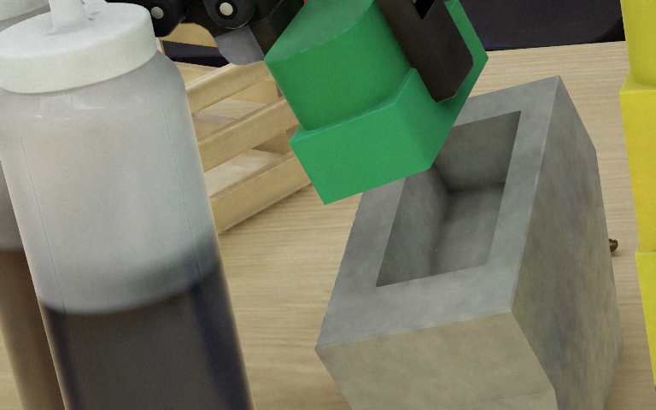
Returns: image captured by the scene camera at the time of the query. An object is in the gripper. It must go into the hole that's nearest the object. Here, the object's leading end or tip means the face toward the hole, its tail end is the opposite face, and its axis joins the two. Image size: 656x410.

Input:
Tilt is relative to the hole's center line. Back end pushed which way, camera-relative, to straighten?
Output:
Toward the camera.
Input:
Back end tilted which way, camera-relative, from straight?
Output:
Away from the camera.
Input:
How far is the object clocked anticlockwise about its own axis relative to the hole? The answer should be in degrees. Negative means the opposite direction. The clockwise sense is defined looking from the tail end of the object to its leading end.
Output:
0
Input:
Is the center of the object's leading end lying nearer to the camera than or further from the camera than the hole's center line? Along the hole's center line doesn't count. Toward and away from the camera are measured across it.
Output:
Nearer
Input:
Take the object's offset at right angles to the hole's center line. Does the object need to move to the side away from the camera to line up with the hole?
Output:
Yes
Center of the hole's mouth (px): (450, 196)
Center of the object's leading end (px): (409, 128)
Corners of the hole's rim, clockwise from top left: (417, 135), (521, 109), (487, 264), (374, 287)
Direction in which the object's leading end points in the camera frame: [0.47, 0.82, 0.32]
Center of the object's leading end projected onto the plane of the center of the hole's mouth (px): (462, 224)
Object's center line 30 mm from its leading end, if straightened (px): (360, 38)
